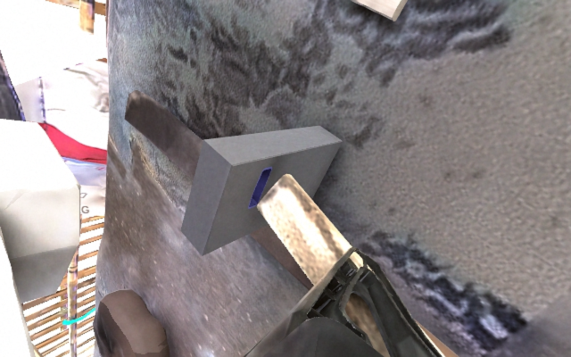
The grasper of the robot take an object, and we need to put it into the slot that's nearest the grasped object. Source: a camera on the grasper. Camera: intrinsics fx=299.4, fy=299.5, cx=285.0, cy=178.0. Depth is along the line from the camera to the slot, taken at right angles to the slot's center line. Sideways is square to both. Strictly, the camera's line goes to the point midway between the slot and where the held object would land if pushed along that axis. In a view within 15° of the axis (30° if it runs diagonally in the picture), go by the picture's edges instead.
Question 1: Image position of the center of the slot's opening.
[259, 188]

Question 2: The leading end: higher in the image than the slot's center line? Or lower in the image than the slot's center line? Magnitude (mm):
3 mm higher

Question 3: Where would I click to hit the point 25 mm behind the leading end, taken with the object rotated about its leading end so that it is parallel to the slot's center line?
[312, 225]

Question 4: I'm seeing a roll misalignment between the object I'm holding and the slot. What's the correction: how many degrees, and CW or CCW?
18° CCW

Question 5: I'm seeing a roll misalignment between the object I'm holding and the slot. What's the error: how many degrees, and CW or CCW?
18° CW

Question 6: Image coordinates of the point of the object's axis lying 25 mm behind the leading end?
[305, 232]

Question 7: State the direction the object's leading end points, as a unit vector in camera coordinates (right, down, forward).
[-0.58, -0.70, 0.42]

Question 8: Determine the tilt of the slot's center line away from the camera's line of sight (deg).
63

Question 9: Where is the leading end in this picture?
[272, 190]

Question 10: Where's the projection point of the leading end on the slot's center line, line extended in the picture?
[270, 198]

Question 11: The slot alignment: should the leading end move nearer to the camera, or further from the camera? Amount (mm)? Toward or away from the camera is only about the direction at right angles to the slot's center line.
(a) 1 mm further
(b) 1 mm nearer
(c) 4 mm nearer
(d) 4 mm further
d

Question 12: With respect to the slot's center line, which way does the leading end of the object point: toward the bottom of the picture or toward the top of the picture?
up

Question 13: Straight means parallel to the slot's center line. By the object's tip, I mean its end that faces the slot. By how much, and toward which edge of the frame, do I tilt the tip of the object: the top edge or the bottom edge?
10° toward the bottom edge

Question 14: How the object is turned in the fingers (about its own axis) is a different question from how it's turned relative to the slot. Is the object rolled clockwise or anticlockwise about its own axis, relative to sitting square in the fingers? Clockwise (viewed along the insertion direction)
clockwise

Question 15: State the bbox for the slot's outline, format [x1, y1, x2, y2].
[249, 168, 270, 207]

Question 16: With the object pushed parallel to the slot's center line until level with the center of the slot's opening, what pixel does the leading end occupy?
[261, 180]

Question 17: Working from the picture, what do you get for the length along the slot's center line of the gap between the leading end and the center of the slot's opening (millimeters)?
8
